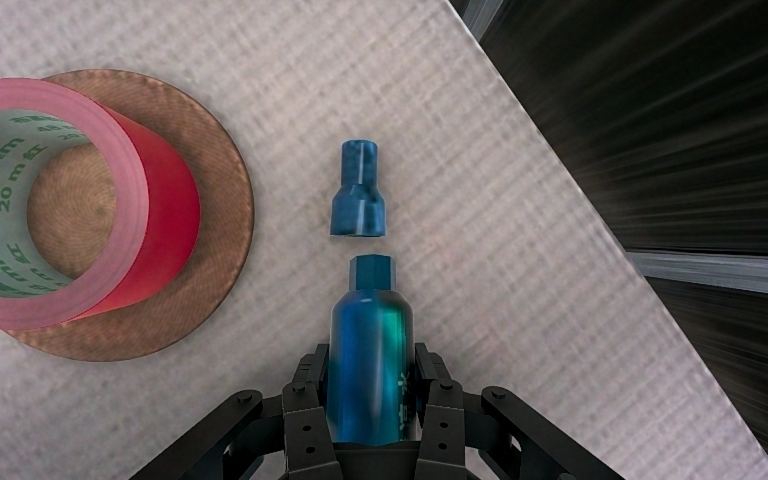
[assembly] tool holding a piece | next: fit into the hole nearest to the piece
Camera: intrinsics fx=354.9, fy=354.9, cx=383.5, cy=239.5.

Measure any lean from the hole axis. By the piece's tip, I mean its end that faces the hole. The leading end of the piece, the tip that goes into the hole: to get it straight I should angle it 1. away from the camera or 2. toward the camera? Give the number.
2

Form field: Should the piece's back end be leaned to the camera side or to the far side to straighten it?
The back end should be leaned 20° to the far side.

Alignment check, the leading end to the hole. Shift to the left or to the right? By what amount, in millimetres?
8 mm left

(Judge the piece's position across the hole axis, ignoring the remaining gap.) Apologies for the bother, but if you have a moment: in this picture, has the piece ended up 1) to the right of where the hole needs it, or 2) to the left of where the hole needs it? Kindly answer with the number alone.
1

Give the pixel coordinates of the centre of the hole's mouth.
(358, 236)

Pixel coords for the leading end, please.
(372, 260)

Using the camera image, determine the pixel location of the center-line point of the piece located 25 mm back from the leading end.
(372, 310)

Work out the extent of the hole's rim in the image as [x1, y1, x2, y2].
[334, 235, 382, 236]

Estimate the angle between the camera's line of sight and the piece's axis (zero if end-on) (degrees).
73

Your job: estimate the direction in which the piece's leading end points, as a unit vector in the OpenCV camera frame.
[0.00, -0.94, 0.34]

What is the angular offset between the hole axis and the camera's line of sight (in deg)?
89

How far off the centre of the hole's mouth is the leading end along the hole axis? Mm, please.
13 mm

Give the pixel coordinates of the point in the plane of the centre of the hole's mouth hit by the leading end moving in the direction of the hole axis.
(373, 236)

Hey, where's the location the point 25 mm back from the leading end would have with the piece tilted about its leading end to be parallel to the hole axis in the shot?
(372, 309)
